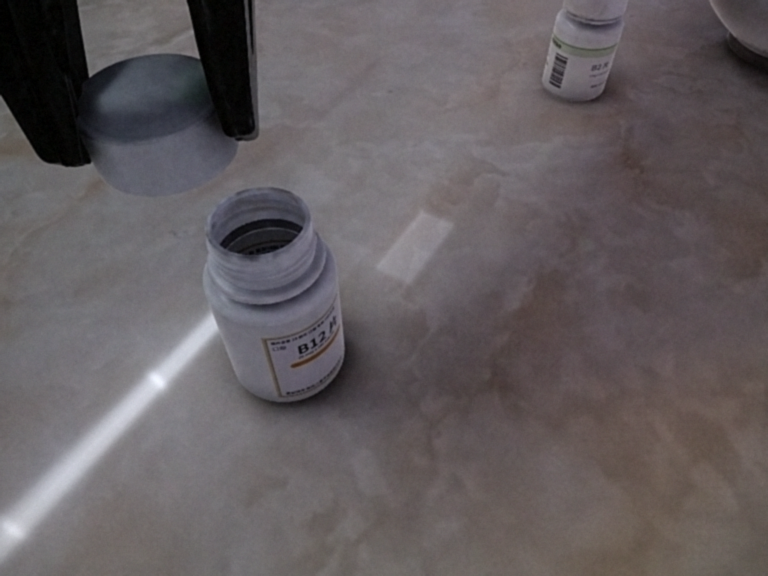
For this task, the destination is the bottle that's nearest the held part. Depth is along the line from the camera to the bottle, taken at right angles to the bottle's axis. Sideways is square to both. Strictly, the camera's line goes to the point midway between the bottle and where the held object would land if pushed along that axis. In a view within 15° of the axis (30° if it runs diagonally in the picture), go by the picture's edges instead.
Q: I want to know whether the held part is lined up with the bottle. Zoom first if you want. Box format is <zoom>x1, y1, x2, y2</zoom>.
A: <zoom>50, 0, 410, 360</zoom>
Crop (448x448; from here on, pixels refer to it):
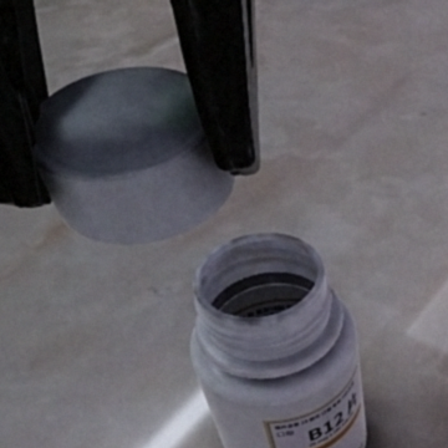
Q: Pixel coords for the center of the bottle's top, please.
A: (259, 274)
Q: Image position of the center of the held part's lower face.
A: (148, 184)
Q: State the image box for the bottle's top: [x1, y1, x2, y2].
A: [193, 232, 323, 321]
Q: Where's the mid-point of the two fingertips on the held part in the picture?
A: (131, 178)
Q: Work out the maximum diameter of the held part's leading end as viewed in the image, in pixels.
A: 182
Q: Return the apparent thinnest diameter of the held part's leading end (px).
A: 110
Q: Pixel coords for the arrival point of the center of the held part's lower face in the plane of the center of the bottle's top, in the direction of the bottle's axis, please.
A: (180, 276)
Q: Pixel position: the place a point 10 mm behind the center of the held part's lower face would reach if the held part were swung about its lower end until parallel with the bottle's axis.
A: (129, 130)
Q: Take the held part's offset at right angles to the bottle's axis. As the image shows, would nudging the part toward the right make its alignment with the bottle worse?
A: No
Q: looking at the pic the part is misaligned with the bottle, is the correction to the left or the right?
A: to the right
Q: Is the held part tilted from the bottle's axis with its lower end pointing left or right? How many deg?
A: 1° right
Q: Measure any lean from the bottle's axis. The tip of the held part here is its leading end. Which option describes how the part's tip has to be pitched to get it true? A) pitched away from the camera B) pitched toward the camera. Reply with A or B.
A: B
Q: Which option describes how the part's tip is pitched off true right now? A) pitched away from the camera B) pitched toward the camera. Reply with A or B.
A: A
